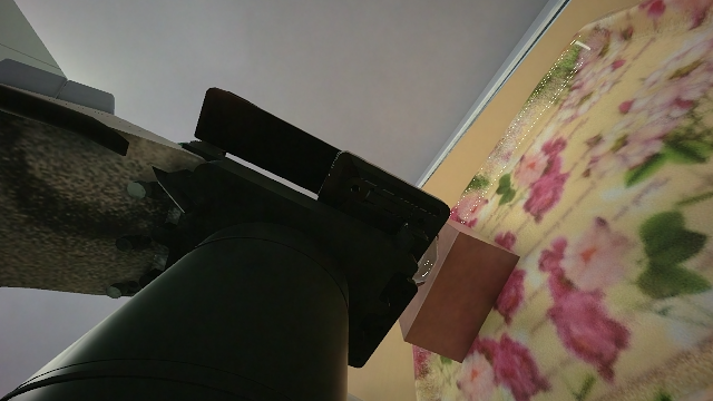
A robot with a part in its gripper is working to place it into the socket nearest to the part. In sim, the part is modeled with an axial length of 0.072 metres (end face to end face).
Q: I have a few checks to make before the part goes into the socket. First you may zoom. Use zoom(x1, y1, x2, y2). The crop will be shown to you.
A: zoom(350, 200, 490, 340)
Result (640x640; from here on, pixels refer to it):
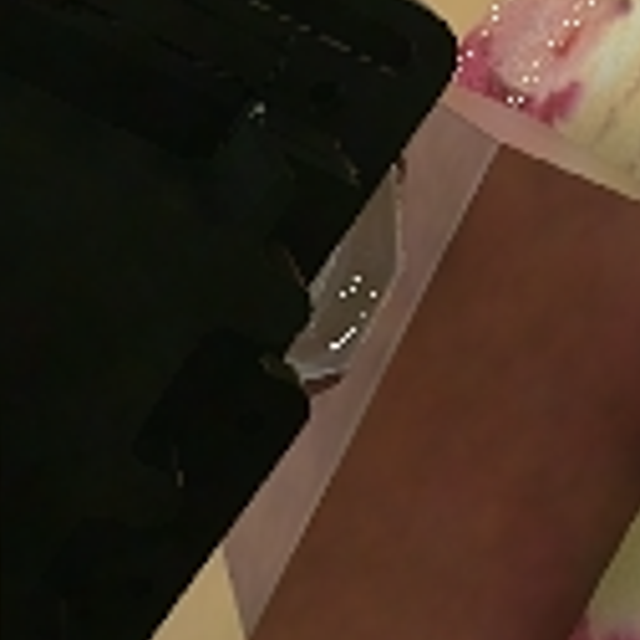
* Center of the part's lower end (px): (311, 253)
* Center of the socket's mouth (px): (325, 263)
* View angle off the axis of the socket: 68°
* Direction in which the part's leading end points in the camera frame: [0.87, 0.38, 0.33]
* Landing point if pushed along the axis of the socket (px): (342, 266)
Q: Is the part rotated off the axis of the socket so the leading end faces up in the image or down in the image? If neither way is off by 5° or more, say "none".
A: none
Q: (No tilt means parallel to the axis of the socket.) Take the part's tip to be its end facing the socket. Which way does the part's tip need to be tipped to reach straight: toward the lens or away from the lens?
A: Toward the lens, by 16°.
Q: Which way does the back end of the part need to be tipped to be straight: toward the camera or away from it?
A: The back end needs to be tipped away from the camera.
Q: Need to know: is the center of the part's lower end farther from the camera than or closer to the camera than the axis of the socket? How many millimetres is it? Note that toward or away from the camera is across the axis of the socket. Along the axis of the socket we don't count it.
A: Can't tell exactly from this view: probably between 16 mm closer and 5 mm closer. A closer look or another angle would help.
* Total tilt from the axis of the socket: 16°
